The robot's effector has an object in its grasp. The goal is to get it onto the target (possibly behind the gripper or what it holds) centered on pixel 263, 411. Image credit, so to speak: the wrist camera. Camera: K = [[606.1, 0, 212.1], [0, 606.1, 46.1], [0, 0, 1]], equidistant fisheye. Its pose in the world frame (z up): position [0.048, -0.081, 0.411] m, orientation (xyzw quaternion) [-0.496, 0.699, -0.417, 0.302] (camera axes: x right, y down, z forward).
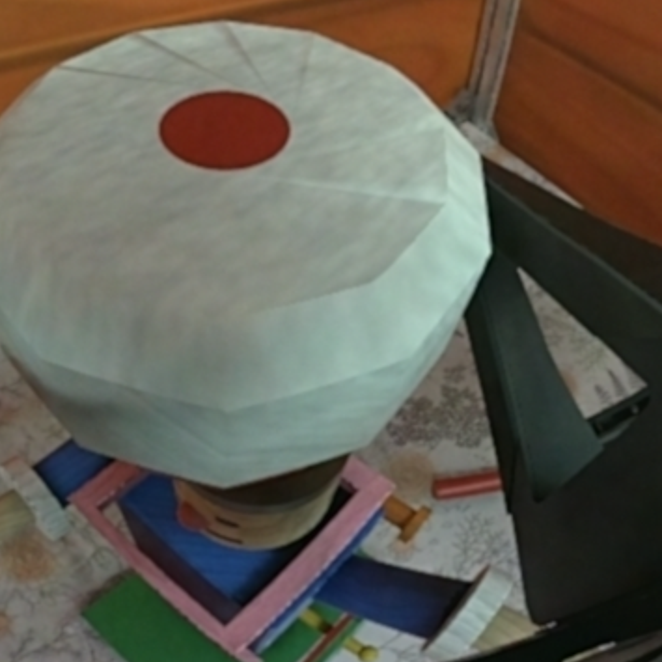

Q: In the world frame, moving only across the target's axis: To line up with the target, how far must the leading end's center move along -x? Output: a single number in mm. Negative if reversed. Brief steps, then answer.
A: Move right ≈ 9.6 mm, along [-0.40, -0.92, 0.00]
Move to the far side ≈ 1.1 mm, along [0.92, -0.40, 0.00]
x: 9.6 × -0.4 + 1.1 × 0.92 = -2.8 mm
Answer: 2.8

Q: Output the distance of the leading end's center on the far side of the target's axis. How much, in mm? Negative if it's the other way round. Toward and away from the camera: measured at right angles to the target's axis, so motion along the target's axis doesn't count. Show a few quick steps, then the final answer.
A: Leading end at [221, 359], target at [263, 411]
Gap along the axis ≈ 24.4 mm
Pushed straight on, it lands at [221, 413]
Its miss has a component of 4.0 px to the near side
Scale that way ≈ 3.61 px/mm
Offset = 4.0 / 3.61 = 1.1 mm
Answer: -1.1

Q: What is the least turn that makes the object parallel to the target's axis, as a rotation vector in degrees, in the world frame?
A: [0, 2, 0]

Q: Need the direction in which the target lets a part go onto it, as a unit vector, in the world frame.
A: [0.00, 0.00, -1.00]

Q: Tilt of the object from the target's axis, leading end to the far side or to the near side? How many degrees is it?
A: 2° to the far side

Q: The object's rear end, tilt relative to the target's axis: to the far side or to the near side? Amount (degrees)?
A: 2° to the near side

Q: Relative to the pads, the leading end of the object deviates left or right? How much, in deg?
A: 1° left

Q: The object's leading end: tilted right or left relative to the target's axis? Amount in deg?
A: 0°

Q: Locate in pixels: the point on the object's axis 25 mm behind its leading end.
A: [222, 286]

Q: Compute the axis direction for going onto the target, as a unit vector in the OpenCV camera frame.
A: [0.01, 0.88, 0.47]

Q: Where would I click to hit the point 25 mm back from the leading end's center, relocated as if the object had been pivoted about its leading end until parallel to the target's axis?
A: [221, 283]
